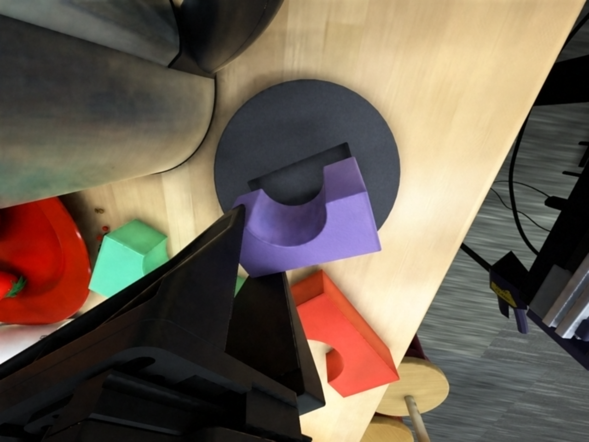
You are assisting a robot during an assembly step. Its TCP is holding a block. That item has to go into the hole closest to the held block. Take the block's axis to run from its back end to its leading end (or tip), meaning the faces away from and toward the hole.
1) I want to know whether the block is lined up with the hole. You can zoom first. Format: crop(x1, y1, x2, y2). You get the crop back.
crop(220, 60, 460, 300)
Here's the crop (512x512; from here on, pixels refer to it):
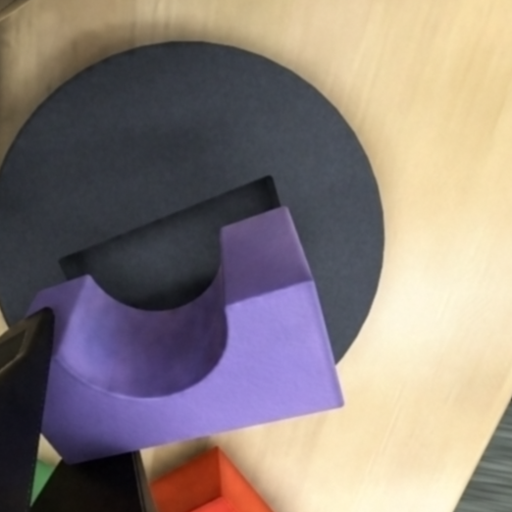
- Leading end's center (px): (174, 303)
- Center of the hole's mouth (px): (179, 272)
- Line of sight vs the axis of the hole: 16°
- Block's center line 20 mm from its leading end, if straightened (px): (171, 329)
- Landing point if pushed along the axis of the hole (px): (178, 273)
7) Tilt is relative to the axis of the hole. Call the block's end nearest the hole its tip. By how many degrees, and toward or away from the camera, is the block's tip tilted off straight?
14 degrees, toward the camera.
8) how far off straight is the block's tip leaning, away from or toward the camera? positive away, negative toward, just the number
-14°
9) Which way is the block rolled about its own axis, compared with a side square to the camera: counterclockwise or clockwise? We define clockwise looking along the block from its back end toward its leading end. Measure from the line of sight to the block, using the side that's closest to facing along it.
Counterclockwise
